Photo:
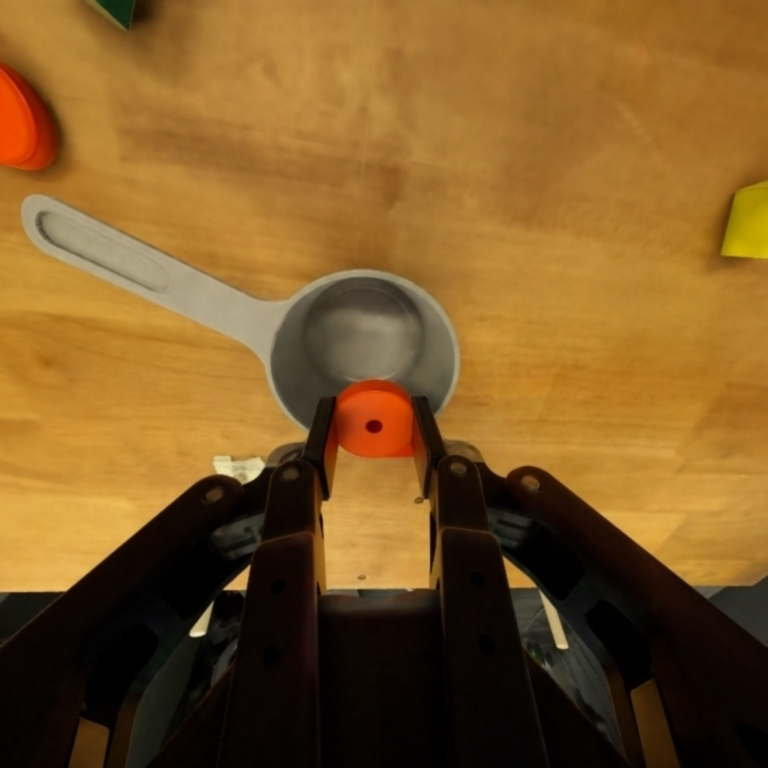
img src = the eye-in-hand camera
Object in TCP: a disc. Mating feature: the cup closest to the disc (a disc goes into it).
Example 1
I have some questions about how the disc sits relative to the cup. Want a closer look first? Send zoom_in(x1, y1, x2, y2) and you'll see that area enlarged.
zoom_in(120, 200, 510, 590)
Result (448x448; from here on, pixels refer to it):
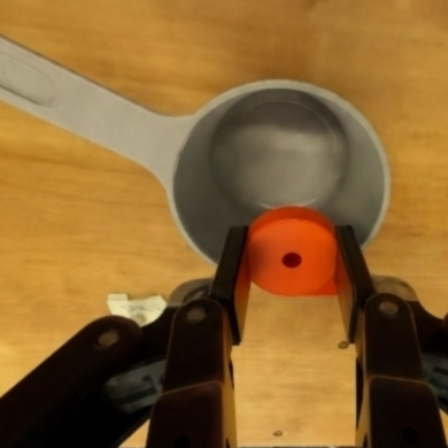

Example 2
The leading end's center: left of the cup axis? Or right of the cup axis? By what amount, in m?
right, 0.0034 m

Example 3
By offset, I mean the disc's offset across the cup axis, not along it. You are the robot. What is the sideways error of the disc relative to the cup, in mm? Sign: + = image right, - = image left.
+3.4 mm

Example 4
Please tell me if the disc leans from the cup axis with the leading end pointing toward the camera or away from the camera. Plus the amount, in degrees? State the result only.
toward, 4°

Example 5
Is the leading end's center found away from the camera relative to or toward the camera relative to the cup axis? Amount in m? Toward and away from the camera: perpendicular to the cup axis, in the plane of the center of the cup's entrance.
away, 0.0171 m

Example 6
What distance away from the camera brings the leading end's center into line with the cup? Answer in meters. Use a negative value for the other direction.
-0.0171

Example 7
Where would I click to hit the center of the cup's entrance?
(281, 200)

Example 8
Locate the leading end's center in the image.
(292, 245)

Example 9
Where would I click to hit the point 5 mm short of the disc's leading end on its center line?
(292, 253)

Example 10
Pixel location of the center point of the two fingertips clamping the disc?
(292, 244)

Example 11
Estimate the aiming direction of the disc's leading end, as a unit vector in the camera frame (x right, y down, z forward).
[-0.04, -0.51, 0.86]

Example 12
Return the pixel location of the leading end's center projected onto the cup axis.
(281, 207)

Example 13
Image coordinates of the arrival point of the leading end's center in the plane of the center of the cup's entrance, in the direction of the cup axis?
(291, 237)
